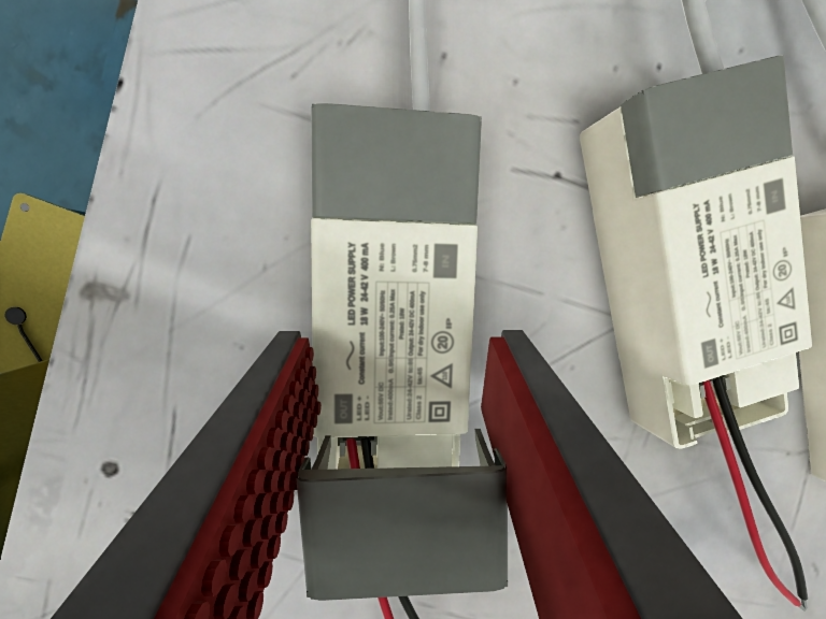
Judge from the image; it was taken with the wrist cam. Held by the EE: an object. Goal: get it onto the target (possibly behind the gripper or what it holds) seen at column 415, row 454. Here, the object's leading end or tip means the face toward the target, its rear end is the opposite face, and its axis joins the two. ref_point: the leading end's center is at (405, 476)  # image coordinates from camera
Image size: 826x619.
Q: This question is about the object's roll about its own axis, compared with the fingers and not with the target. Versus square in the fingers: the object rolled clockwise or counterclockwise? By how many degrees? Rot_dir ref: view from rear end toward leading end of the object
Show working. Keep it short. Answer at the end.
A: Across its leading end, its midline runs from (328, 479) to (480, 472)
Square in the fingers, that would run from (328, 476) to (480, 475)
So it's rolled about 2° counterclockwise
Final answer: 2 degrees counterclockwise
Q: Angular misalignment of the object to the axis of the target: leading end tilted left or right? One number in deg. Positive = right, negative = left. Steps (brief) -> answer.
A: Leading end at (405, 476)
10 mm back along its center line: (404, 505)
If it were straight, that would be at (409, 504)
The difference has a component of 4.3 px left
At about 4.91 px/mm, that's 4.3 / 4.91 = 0.9 mm
Its rear end leans asin(0.9 / 10) = 5° that way, so its leading end points right
Final answer: 5
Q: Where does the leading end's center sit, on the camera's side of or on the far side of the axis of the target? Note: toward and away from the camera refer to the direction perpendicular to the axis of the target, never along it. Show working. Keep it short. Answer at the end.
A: Leading end at (405, 476), target at (415, 454)
Gap along the axis ≈ 10.1 mm
Pushed straight on, it lands at (401, 453)
Its miss has a component of 4.3 px towards the camera
Scale that way ≈ 3.55 px/mm
Offset = 4.3 / 3.55 = 1.2 mm
Final answer: camera's side
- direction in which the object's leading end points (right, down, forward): [-0.02, -0.13, 0.99]
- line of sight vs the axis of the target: 30 degrees
